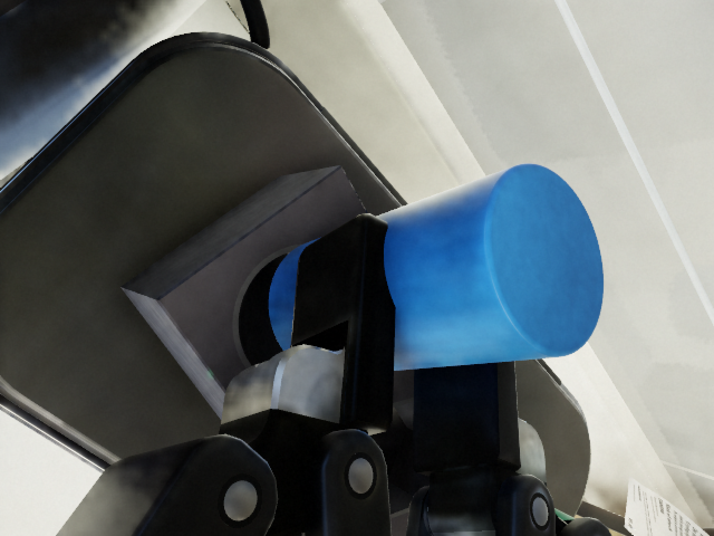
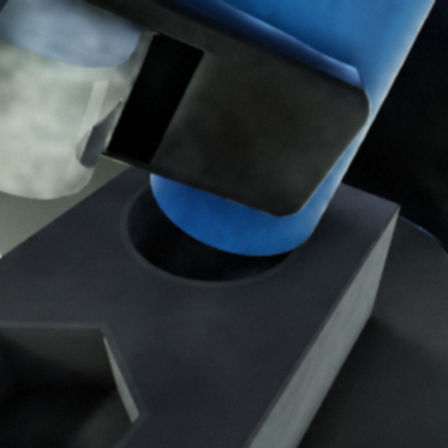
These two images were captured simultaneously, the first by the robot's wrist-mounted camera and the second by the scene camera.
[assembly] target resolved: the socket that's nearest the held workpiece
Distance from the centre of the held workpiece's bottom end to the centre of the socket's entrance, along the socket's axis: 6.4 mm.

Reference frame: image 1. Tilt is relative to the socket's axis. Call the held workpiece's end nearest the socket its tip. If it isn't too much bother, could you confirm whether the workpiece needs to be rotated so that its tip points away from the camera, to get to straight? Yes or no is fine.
Yes
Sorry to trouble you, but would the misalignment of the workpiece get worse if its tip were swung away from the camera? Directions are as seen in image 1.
No
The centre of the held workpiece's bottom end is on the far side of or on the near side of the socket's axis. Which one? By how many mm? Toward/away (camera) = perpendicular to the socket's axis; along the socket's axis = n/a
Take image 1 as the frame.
far side, 1.2 mm
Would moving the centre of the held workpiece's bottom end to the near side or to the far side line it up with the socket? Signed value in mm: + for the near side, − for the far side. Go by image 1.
1.2
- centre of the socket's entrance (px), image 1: (305, 318)
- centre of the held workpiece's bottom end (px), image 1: (325, 307)
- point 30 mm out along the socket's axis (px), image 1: (374, 336)
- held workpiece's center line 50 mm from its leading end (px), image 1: (499, 272)
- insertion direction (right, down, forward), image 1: [-0.53, -0.05, 0.85]
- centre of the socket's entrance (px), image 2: (216, 218)
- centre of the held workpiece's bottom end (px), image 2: (236, 194)
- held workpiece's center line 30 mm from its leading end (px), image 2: (288, 44)
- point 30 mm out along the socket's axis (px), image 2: (212, 70)
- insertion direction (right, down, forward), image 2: [-0.09, 0.73, 0.67]
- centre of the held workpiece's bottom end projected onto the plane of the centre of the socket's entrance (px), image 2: (236, 220)
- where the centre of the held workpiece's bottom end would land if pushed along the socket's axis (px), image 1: (312, 304)
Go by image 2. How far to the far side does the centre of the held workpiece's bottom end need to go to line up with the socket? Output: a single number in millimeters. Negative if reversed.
0.7
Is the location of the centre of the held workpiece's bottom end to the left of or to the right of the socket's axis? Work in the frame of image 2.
right
